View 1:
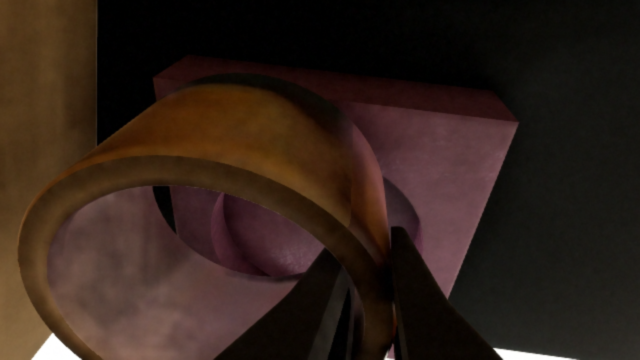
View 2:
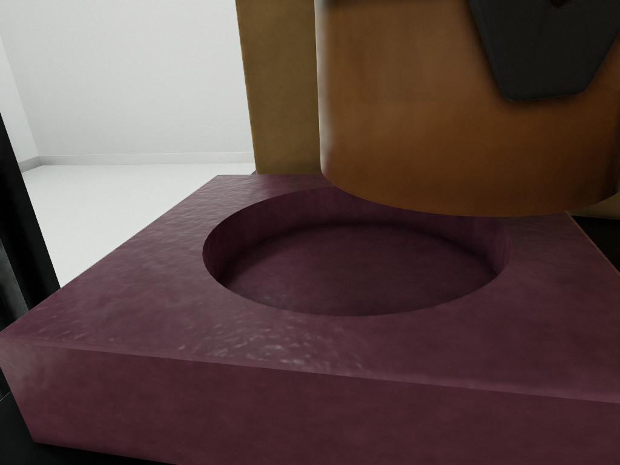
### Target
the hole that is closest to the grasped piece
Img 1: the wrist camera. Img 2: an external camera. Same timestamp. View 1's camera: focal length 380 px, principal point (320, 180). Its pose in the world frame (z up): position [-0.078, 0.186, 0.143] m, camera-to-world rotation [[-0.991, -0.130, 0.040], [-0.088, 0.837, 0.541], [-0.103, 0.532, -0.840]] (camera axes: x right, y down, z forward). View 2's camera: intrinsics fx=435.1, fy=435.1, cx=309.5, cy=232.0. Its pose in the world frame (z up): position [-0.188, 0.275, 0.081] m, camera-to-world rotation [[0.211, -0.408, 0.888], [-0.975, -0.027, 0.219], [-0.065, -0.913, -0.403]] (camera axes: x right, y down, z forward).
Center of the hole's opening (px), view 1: (314, 247)
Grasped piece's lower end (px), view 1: (256, 199)
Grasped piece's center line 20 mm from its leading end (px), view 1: (239, 238)
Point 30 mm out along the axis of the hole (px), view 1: (304, 308)
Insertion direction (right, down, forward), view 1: [0.10, -0.53, 0.84]
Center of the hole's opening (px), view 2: (351, 230)
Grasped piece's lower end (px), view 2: (458, 164)
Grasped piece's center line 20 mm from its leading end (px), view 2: (465, 95)
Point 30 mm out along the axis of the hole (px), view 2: (348, 125)
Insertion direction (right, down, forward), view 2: [0.07, 0.91, 0.40]
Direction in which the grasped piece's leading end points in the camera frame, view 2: [0.05, 0.91, 0.42]
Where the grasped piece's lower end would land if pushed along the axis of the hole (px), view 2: (455, 207)
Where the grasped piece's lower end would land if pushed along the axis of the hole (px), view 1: (265, 176)
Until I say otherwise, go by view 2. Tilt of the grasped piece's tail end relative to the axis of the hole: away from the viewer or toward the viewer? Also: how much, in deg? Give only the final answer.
Toward, 1°
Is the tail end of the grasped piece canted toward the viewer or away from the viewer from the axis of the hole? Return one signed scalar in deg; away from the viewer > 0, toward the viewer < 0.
-1
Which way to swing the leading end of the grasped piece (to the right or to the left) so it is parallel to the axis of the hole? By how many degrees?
Right, 1°
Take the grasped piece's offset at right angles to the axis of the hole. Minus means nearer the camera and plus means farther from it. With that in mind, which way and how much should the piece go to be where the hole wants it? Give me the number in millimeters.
-20.2 mm
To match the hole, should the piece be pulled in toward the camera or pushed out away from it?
Pulled in
